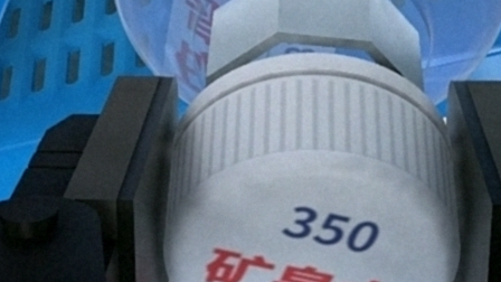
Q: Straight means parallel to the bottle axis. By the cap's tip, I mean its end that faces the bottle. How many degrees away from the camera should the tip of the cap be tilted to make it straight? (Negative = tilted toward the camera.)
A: 4°

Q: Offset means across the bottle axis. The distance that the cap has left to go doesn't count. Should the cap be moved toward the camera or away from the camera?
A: toward the camera

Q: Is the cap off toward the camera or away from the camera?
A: away from the camera

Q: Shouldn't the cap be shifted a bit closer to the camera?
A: Yes
